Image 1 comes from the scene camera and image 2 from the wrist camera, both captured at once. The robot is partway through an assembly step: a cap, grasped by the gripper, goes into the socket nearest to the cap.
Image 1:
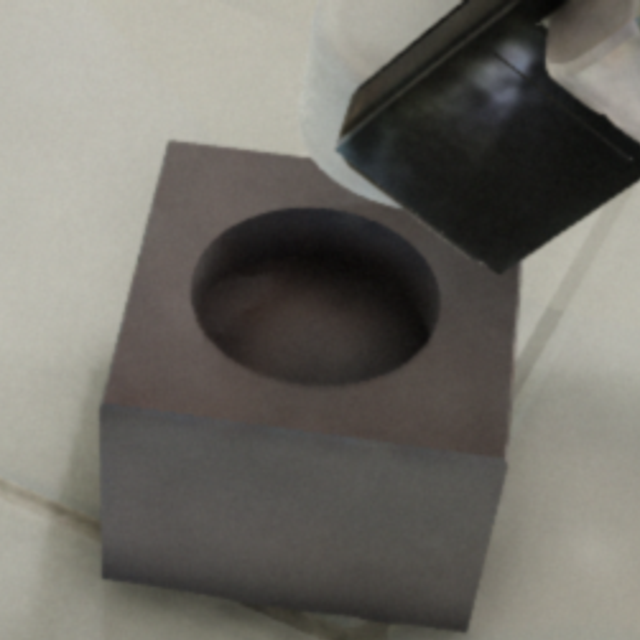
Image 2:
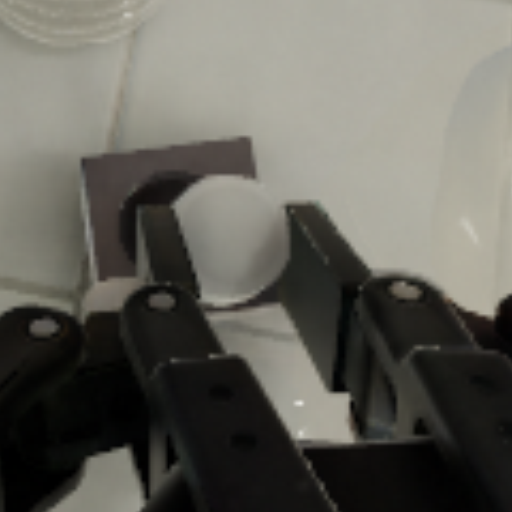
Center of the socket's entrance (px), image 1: (315, 293)
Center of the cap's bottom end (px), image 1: (424, 128)
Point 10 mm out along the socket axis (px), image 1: (322, 225)
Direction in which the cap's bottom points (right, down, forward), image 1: [-0.03, 0.65, 0.76]
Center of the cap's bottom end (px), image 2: (218, 244)
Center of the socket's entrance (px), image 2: (174, 225)
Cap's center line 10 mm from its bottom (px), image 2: (227, 236)
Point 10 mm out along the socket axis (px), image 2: (179, 217)
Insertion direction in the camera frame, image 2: [-0.01, 0.22, 0.98]
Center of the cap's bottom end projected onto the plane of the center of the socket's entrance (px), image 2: (203, 259)
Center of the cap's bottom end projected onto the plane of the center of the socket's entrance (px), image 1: (402, 267)

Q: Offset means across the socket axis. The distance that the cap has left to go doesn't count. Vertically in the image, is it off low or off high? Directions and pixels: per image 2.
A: Low

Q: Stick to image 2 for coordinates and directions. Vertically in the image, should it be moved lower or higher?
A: Higher

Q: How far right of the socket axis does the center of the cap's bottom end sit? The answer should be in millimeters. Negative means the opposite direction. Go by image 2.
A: +7

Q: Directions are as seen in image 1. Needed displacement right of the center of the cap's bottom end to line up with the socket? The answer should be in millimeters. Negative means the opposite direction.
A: -9

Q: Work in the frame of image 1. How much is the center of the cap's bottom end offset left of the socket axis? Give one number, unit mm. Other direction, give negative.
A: -9
